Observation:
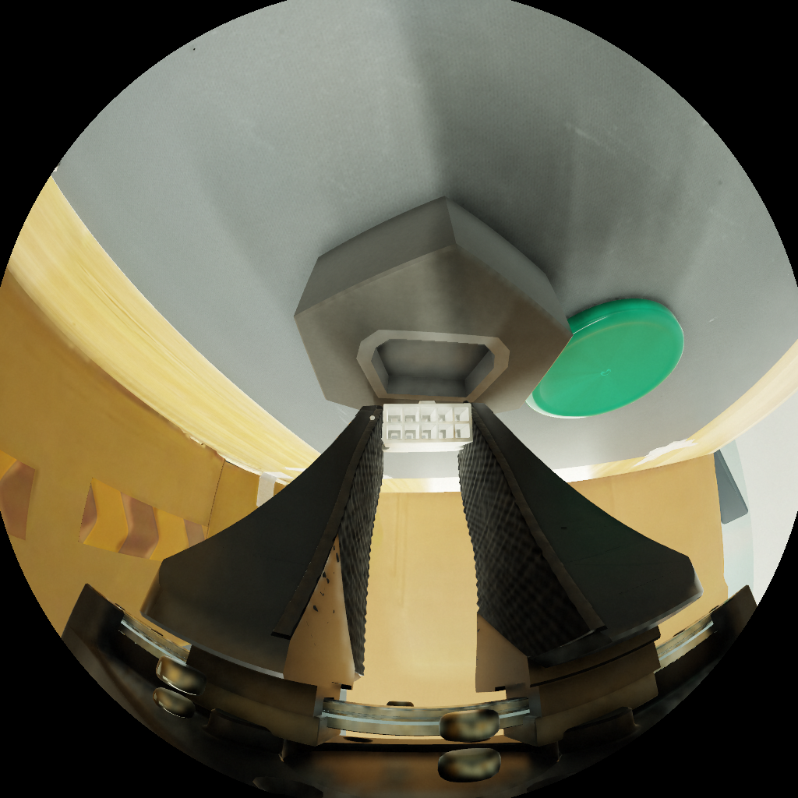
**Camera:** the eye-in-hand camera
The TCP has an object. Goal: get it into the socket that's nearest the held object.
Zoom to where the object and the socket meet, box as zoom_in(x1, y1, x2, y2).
zoom_in(350, 240, 600, 490)
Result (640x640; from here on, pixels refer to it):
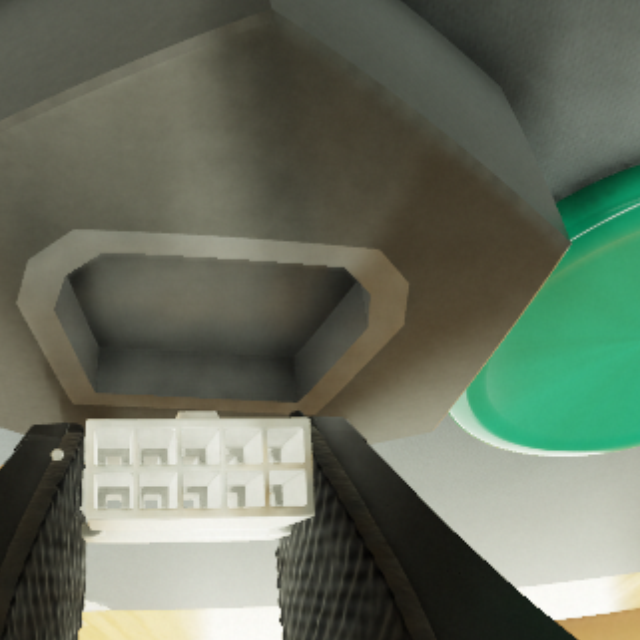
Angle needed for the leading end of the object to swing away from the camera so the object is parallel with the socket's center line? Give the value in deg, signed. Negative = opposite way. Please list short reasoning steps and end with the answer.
If it were straight, the object would be seen about 63° from end-on
It's seen about 78° from end-on
Its rear end leans 78 - 63 = 15° away from the camera, so its leading end points towards the camera
Answer: 15
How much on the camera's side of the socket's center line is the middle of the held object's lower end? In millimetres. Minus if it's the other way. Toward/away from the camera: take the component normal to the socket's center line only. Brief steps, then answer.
Leading end at (187, 432), socket at (210, 337)
Gap along the axis ≈ 8.8 mm
Pushed straight in, it lands at (187, 366)
Its miss has a component of 28.1 px away from the camera
Scale that way ≈ 4.78 px/mm
Offset = 28.1 / 4.78 = 5.9 mm
Answer: -5.9
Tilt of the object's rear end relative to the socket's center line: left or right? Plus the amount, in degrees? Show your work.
Leading end at (187, 432)
10 mm back along its center line: (189, 520)
If it were straight, that would be at (187, 514)
The difference has a component of 2.0 px right
At about 9.17 px/mm, that's 2.0 / 9.17 = 0.2 mm
Its rear end leans asin(0.2 / 10) = 1° that way, so its leading end points left
Answer: 1° right
